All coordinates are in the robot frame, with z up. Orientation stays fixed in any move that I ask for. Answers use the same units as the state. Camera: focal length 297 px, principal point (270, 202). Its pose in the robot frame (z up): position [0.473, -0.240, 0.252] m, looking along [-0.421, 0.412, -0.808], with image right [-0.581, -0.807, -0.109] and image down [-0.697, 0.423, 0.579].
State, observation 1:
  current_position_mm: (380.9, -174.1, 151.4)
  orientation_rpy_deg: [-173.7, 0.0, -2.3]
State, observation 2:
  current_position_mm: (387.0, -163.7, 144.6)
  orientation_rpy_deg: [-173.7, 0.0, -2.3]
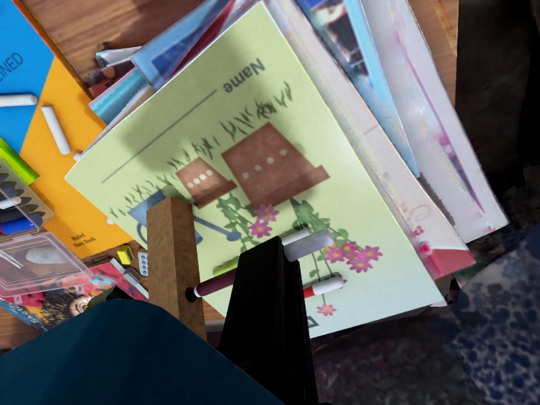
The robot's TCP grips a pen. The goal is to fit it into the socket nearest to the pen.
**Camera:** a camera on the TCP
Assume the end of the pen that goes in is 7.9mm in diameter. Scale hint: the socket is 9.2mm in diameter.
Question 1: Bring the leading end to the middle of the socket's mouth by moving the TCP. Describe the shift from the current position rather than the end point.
(0.9, 2.5, 1.4)
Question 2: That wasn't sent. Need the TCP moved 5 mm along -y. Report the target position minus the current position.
(0.0, -5.0, 0.0)
